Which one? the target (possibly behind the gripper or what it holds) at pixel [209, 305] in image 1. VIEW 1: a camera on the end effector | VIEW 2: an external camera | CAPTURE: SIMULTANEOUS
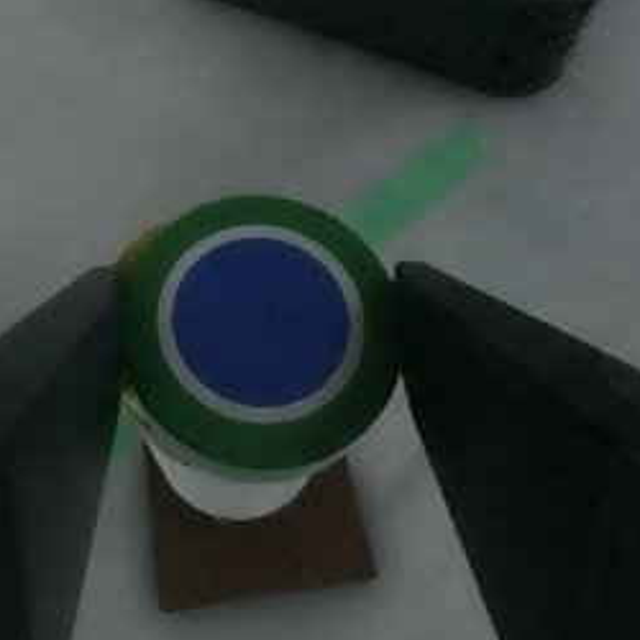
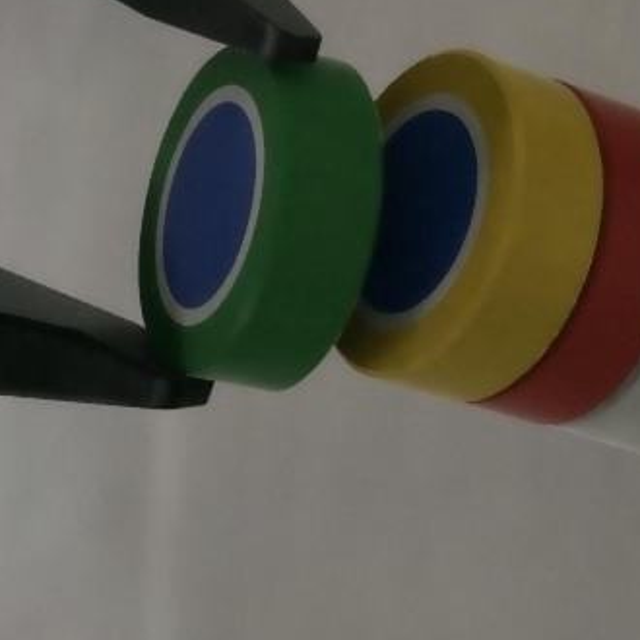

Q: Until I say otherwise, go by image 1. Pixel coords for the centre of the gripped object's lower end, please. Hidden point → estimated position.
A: [254, 346]
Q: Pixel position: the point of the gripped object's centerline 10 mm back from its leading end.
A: [258, 324]
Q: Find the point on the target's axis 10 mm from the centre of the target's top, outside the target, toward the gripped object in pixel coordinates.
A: [203, 278]
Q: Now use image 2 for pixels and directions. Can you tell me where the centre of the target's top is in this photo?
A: [413, 211]
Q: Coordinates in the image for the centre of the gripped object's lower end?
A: [306, 226]
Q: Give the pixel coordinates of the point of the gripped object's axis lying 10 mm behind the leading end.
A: [231, 210]
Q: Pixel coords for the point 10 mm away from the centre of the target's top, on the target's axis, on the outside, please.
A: [344, 188]
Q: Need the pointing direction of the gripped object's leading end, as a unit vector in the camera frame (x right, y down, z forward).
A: [0.87, 0.18, 0.46]
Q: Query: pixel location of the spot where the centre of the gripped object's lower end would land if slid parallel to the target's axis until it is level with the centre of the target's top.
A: [349, 239]
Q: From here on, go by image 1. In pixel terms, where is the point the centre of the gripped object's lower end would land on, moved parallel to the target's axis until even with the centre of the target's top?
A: [256, 361]
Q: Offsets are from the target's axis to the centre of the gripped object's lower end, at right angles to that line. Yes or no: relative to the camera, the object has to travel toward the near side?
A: No
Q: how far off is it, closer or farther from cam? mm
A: closer, 11 mm
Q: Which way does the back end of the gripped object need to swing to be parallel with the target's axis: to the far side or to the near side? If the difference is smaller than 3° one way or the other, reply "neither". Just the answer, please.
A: far side
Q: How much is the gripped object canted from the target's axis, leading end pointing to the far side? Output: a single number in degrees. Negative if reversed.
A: +6
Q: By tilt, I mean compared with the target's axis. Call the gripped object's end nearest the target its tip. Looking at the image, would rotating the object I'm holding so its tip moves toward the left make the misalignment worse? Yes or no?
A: Yes
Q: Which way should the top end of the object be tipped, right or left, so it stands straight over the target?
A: It should be tipped left.
